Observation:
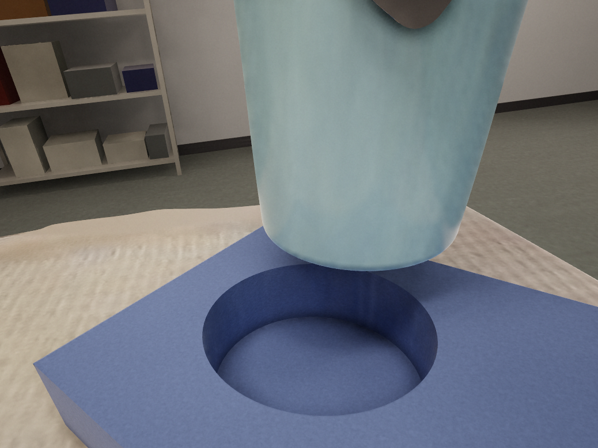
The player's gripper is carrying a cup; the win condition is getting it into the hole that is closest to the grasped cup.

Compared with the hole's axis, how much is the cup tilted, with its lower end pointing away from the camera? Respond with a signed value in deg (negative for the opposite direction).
0
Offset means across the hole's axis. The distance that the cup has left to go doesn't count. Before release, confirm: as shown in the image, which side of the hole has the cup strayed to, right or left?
Right
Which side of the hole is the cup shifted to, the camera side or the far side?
The far side, 30.1 mm.
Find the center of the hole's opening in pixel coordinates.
x=315, y=322
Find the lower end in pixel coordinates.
x=354, y=226
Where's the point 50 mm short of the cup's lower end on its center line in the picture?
x=366, y=71
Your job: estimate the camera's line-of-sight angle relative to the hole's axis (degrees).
50°
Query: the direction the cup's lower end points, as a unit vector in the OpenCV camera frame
[0.06, 0.83, 0.55]
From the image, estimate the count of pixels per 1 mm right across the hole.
3.1
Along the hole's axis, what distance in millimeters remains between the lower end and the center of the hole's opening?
19.8 mm
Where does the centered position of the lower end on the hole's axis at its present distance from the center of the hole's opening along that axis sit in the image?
x=314, y=271
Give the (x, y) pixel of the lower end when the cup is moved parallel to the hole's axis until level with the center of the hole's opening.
x=352, y=273
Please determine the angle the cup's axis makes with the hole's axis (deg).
1°
